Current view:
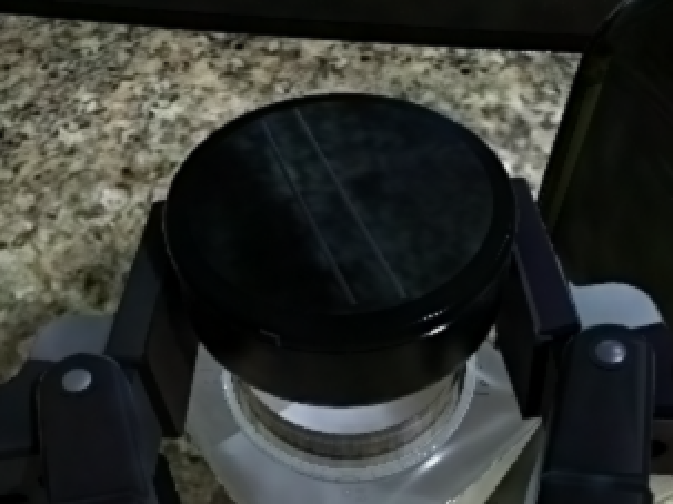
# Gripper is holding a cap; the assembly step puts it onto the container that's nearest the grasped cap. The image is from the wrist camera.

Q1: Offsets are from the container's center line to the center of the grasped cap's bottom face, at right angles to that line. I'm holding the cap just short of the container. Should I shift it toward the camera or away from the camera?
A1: I should shift it away from the camera.

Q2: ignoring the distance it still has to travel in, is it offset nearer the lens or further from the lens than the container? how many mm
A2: nearer the lens, 0.9 mm

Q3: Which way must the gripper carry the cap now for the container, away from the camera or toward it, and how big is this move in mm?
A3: Away from the camera, 0.9 mm.

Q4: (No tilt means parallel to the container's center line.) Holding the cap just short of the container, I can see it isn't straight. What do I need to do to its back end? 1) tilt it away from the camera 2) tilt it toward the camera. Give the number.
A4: 2
